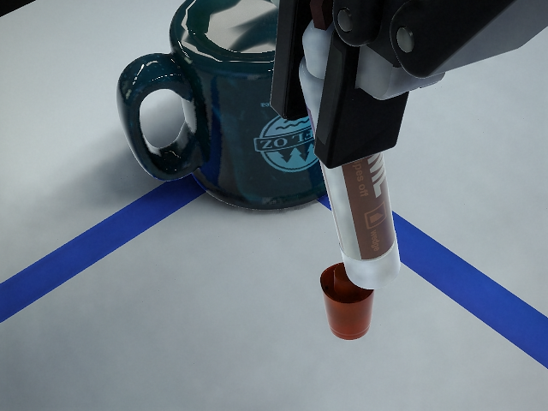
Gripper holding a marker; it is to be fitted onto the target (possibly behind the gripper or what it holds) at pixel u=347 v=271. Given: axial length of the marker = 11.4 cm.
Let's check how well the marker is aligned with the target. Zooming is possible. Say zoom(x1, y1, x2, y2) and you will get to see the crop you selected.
zoom(300, 190, 450, 340)
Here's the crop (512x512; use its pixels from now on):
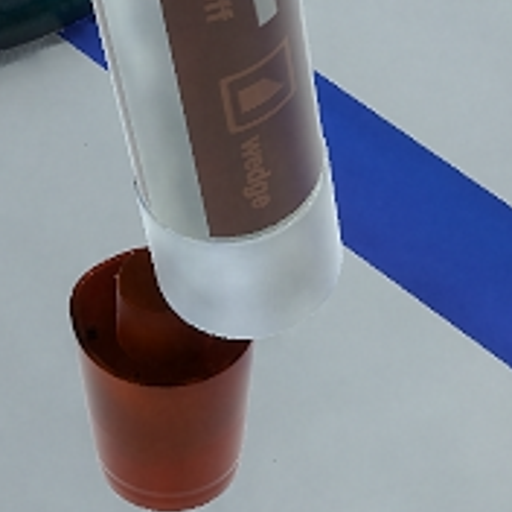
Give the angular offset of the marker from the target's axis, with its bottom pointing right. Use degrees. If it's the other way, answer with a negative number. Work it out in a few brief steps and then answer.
Bottom at (248, 260)
30 mm back along its center line: (212, 75)
If it were straight, that would be at (248, 35)
The difference has a component of 37.0 px left
At about 11.47 px/mm, that's 37.0 / 11.47 = 3.2 mm
Its top leans asin(3.2 / 30) = 6° that way, so its bottom points right
Answer: 6
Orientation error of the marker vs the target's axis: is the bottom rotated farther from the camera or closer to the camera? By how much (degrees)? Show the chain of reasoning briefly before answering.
If it were straight, the marker would be seen about 41° from end-on
It's seen about 33° from end-on
Its top leans 41 - 33 = 8° closer to the camera, so its bottom points farther from the camera
Answer: Farther, 8°
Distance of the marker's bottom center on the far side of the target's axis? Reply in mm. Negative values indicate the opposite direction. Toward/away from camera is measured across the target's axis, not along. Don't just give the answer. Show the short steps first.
Bottom at (248, 260), target at (163, 277)
Gap along the axis ≈ 5.1 mm
Pushed straight on, it lands at (248, 294)
Its miss has a component of 18.2 px closer to the camera
Scale that way ≈ 7.94 px/mm
Offset = 18.2 / 7.94 = 2.3 mm
Answer: -2.3
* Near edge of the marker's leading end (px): (252, 340)
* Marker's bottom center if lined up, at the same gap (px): (162, 243)
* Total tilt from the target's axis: 10°
